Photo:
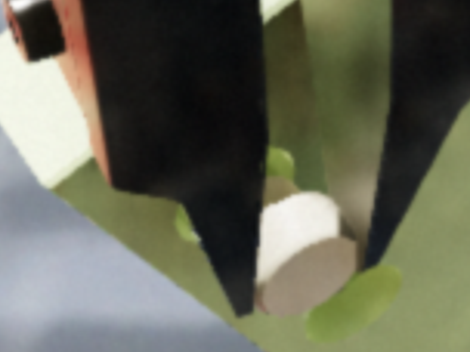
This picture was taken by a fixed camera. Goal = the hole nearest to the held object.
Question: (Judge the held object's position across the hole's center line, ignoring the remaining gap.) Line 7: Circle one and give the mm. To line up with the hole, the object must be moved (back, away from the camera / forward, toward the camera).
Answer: Back, away from the camera, 3 mm
